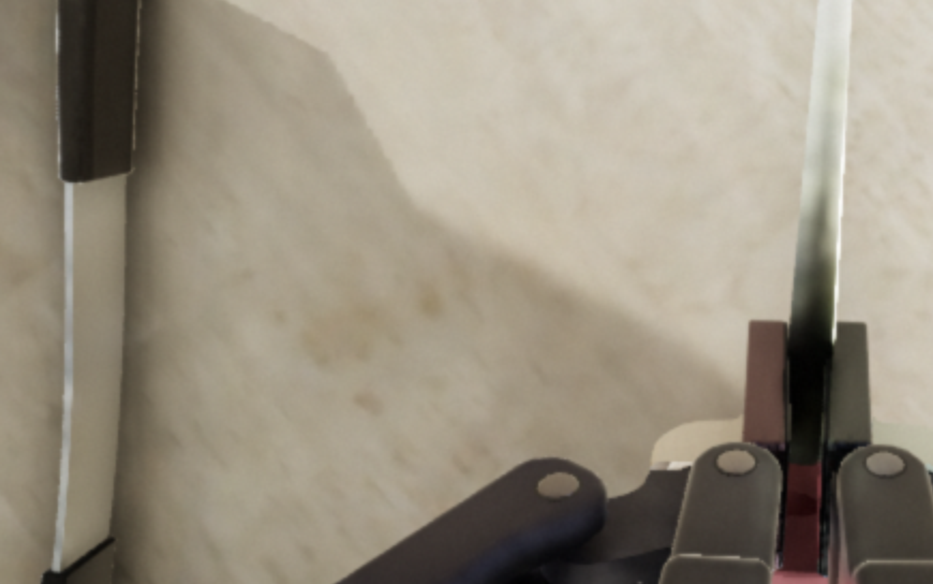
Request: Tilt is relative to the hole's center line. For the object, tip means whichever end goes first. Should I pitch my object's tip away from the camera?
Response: Yes.
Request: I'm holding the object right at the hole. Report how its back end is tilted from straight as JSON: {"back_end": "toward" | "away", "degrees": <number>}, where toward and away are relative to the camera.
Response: {"back_end": "away", "degrees": 6}
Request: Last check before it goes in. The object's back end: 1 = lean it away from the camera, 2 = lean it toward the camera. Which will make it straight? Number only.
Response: 2
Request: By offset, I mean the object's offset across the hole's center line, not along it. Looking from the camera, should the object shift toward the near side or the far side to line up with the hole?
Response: Far side
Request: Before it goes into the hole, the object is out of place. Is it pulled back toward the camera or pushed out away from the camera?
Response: Pulled back
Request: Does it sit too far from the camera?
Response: No.
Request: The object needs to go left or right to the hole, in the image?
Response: Left
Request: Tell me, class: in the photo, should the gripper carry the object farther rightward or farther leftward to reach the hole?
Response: It should carry it farther leftward.
